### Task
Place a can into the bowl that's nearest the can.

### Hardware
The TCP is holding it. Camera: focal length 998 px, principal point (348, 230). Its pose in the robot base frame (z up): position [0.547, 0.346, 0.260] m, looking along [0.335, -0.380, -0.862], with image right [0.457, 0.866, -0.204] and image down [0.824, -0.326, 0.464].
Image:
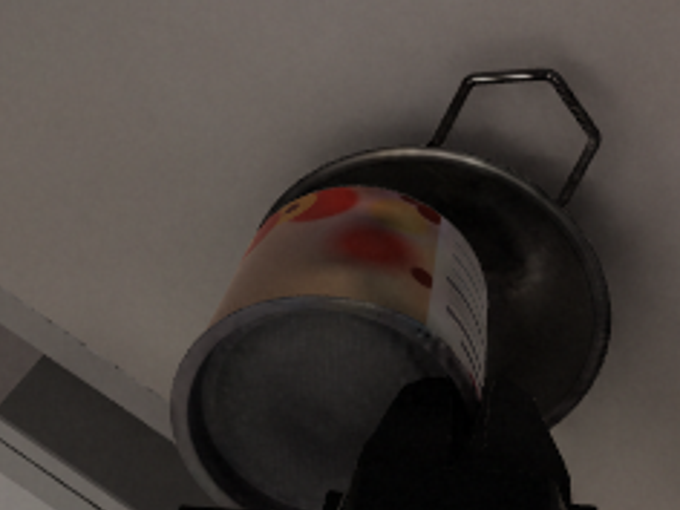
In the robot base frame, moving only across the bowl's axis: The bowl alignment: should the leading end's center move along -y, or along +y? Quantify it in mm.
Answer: 7.0 mm +y
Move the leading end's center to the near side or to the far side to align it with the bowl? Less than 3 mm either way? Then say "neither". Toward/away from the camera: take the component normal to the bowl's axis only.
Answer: Far side
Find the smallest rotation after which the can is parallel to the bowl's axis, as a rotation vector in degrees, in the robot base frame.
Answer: [3, -1, 0]
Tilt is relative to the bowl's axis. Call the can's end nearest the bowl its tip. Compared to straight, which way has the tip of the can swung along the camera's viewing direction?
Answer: Away from the camera
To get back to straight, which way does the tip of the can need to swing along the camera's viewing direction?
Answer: Toward the camera
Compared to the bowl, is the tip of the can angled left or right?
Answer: Left.
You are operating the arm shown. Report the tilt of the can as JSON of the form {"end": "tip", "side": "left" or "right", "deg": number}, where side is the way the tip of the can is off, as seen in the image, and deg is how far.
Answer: {"end": "tip", "side": "left", "deg": 3.0}
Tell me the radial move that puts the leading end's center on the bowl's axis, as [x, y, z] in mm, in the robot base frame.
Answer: [16.2, 7.0, 0.0]
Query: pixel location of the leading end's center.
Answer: (362, 297)
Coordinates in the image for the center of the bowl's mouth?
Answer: (419, 318)
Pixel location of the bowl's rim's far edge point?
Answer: (378, 441)
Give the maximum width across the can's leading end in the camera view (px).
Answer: 248
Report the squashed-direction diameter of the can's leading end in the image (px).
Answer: 210
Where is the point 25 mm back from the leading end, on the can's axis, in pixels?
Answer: (348, 351)
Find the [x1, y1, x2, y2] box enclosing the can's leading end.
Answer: [241, 184, 487, 397]
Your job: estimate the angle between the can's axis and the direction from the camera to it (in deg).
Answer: 32.0
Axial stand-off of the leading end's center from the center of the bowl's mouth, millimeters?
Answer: 10.0 mm
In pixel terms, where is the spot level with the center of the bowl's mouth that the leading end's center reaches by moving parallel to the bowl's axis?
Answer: (369, 277)
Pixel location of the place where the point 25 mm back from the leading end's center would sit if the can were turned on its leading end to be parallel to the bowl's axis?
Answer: (342, 352)
